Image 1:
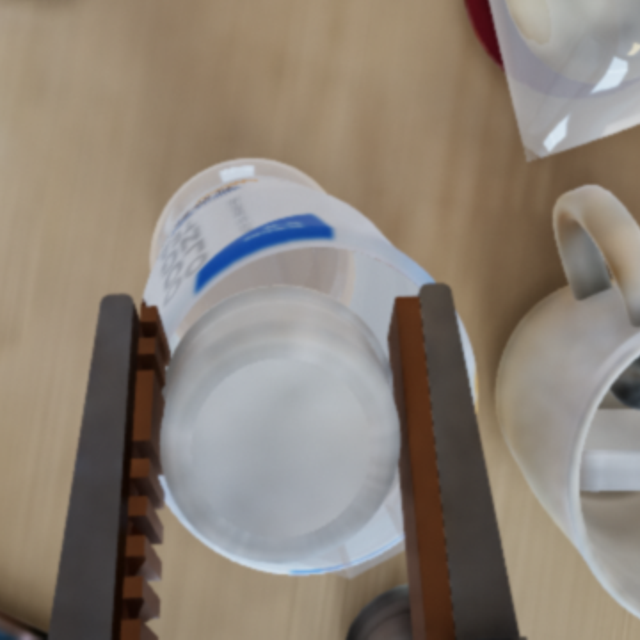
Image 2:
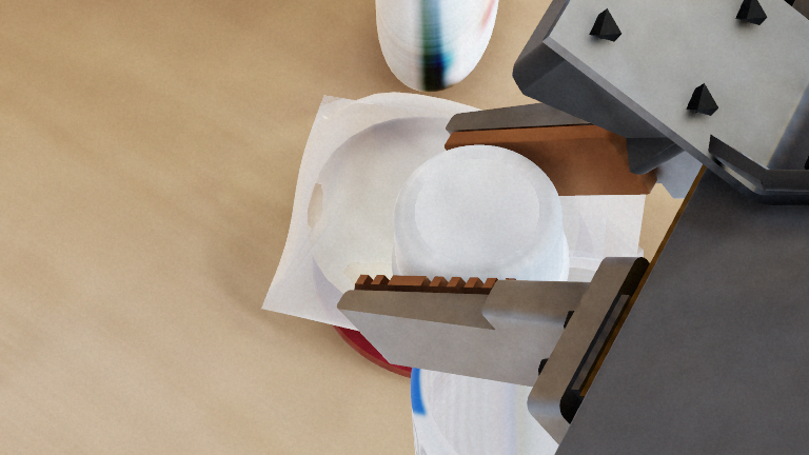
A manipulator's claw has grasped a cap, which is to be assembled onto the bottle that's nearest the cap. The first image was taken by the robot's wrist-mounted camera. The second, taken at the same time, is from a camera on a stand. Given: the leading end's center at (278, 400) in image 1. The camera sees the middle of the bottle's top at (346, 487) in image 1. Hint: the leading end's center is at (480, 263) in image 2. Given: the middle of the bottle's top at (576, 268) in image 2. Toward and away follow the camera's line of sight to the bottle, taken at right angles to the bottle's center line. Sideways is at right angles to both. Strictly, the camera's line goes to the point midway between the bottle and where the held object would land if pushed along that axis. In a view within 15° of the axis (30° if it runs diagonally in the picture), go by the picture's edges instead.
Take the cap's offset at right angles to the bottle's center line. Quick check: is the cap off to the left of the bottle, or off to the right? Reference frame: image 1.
It's off to the left.
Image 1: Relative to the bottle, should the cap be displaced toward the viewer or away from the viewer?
Away from the viewer
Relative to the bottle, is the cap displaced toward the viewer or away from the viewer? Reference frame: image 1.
Toward the viewer
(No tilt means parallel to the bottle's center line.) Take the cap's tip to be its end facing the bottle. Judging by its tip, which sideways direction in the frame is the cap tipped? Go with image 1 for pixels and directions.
Right
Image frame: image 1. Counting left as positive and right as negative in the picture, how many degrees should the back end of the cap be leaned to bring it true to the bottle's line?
-4.7°
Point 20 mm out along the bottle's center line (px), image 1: (375, 554)
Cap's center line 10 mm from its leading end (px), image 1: (280, 426)
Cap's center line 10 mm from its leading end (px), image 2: (478, 232)
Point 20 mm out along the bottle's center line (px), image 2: (579, 197)
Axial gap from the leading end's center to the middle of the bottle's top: 4 mm
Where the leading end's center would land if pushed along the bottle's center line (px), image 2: (480, 278)
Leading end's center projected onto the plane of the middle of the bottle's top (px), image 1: (275, 390)
